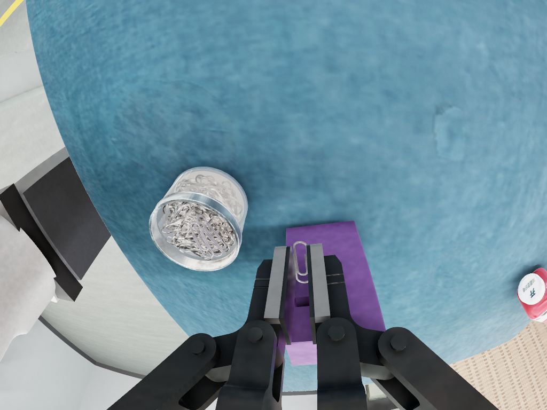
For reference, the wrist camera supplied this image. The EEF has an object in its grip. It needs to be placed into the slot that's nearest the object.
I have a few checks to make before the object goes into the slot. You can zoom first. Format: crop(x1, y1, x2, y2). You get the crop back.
crop(240, 210, 350, 320)
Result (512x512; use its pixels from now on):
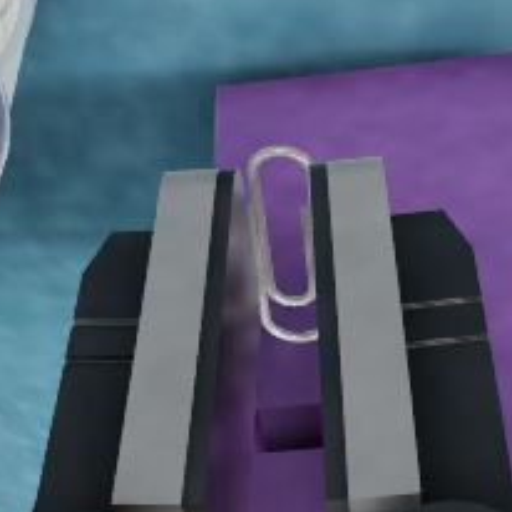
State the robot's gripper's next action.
Twist the object 8.1° counterclockwise, as seen from its rear end. Then slide it straight in.
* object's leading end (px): (299, 340)
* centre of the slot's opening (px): (305, 426)
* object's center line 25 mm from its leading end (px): (277, 177)
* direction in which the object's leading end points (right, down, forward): [0.16, 0.82, 0.55]
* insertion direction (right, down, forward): [0.17, 0.82, 0.55]
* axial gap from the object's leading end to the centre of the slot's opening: 16.2 mm
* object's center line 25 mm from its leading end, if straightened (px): (276, 177)
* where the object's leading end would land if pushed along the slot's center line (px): (310, 421)
